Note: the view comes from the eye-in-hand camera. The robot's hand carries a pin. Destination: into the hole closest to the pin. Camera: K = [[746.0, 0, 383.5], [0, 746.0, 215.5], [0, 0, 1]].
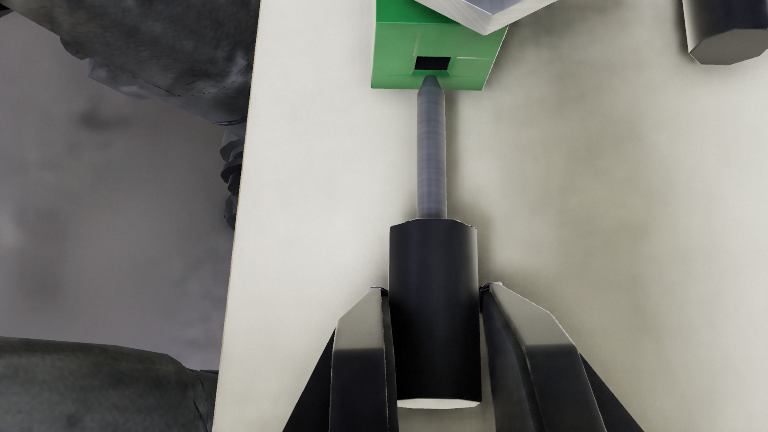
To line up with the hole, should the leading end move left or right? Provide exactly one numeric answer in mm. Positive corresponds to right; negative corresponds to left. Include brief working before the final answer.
Leading end at [430, 76], hole at [432, 65]
Gap along the axis ≈ 3.4 mm
Pushed straight in, it lands at [430, 58]
Its miss has a component of 2.2 px left
Scale that way ≈ 5.53 px/mm
Offset = 2.2 / 5.53 = 0.4 mm
Answer: +0.4

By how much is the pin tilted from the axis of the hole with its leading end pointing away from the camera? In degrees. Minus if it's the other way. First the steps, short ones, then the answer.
If it were straight, the pin would be seen about 64° from end-on
It's seen about 60° from end-on
Its rear end leans 64 - 60 = 4° closer to the camera, so its leading end points farther from the camera
Answer: +4

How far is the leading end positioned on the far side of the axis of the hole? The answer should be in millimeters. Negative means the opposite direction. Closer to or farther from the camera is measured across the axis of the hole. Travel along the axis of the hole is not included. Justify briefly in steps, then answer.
Leading end at [430, 76], hole at [432, 65]
Gap along the axis ≈ 3.4 mm
Pushed straight in, it lands at [430, 58]
Its miss has a component of 6.5 px closer to the camera
Scale that way ≈ 2.59 px/mm
Offset = 6.5 / 2.59 = 2.5 mm
Answer: -2.5

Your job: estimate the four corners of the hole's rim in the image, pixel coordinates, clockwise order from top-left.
[416, 56], [451, 57], [447, 73], [414, 72]

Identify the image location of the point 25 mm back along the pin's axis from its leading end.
[431, 207]

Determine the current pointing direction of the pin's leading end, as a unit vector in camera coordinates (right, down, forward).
[0.01, -0.94, 0.34]

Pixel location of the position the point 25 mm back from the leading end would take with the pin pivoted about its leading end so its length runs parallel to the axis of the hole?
[431, 211]
